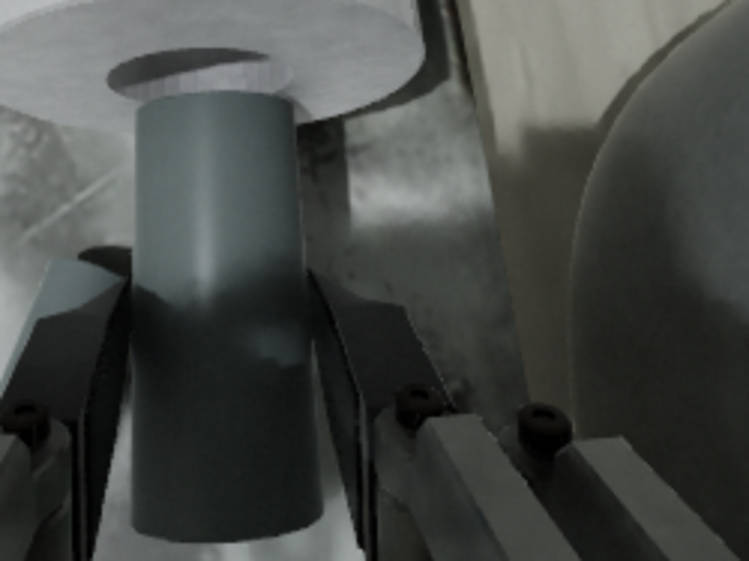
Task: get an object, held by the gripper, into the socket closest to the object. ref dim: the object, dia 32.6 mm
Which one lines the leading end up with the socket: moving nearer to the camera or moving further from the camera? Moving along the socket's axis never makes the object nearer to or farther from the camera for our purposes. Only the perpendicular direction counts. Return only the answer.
nearer
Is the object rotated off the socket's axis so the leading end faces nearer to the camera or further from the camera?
nearer
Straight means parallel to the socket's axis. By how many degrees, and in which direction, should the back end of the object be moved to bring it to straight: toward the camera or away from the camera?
3.4°, toward the camera
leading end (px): (214, 109)
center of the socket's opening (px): (200, 80)
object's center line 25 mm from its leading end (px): (218, 240)
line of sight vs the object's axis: 77.8 degrees
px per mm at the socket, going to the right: 5.3
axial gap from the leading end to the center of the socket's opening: 1.3 mm
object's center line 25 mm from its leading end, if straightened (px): (218, 239)
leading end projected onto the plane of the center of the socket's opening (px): (214, 103)
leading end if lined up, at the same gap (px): (200, 86)
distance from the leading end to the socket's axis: 16.1 mm
